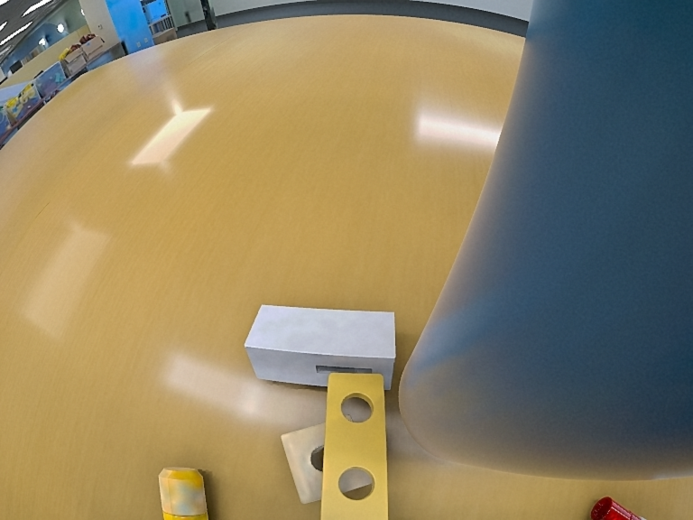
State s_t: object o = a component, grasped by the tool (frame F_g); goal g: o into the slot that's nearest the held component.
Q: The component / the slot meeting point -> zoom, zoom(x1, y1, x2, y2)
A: zoom(210, 270, 460, 520)
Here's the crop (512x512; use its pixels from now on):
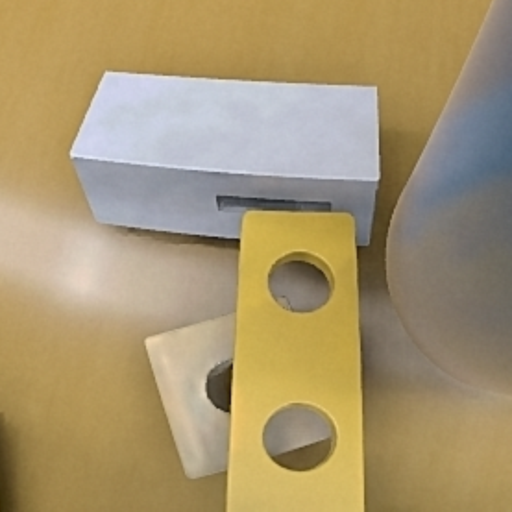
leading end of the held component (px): [299, 214]
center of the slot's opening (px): [273, 207]
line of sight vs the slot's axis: 55°
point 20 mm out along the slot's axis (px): [263, 292]
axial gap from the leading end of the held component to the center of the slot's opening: 1.5 mm
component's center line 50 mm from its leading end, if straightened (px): [275, 455]
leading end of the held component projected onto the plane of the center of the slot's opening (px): [299, 208]
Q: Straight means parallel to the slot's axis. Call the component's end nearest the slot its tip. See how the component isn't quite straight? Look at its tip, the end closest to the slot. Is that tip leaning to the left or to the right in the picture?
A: Left
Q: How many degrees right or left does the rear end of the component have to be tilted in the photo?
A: 4° left.
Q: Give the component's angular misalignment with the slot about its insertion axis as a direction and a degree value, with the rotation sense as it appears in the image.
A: clockwise 7 deg
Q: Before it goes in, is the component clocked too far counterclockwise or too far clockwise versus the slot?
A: clockwise
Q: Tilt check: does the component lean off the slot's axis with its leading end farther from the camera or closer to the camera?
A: closer
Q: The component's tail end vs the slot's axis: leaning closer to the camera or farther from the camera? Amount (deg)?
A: farther, 8°
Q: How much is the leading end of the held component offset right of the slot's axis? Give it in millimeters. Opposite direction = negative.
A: +5.3
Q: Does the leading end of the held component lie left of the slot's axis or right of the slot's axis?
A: right
